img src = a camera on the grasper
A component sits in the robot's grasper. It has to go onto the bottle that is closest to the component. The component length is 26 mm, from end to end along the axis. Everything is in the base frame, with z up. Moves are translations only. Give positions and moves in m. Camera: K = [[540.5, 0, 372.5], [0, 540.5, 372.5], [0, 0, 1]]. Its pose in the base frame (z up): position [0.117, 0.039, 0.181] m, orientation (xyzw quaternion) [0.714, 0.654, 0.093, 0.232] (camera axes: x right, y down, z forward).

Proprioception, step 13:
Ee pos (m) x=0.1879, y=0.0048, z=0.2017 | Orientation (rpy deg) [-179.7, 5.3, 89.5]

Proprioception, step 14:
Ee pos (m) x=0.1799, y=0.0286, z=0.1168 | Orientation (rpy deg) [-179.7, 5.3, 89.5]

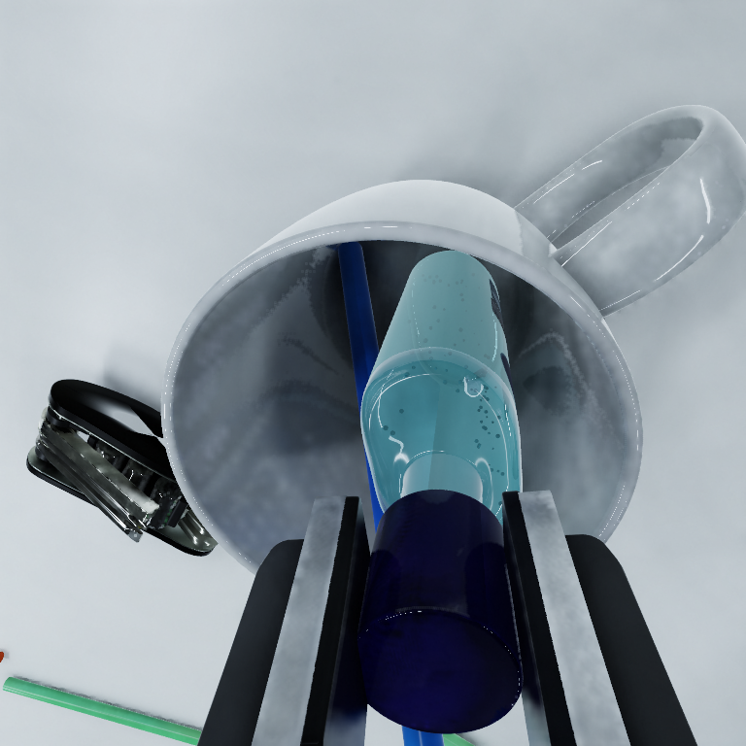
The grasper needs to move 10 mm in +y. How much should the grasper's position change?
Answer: x=0.0000, y=0.0100, z=0.0000

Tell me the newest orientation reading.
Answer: [-179.7, 5.3, 89.5]
